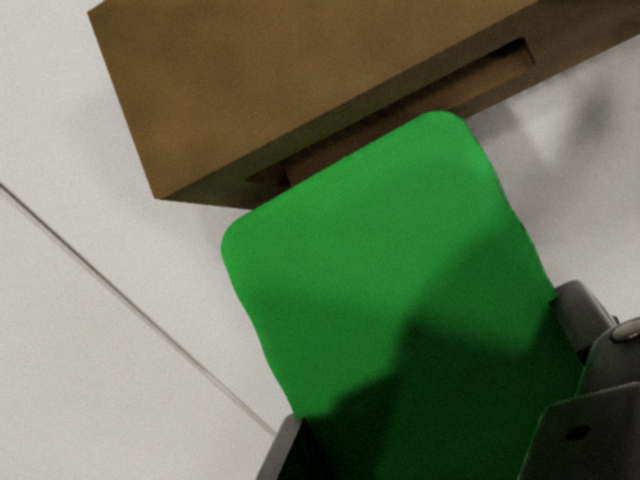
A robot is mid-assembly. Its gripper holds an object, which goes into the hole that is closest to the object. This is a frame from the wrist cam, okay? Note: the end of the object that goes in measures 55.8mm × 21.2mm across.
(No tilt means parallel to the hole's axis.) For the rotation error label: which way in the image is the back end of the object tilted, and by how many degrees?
Right, 5°

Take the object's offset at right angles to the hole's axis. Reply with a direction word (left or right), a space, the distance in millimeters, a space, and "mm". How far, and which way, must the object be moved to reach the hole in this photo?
right 13.3 mm

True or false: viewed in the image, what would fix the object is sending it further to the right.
True

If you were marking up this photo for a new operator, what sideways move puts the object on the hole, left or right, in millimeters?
Right, 13.3 mm

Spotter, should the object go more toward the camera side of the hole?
Yes

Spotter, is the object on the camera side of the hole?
No

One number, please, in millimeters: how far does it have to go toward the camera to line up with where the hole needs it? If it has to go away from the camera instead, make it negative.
+11.4 mm
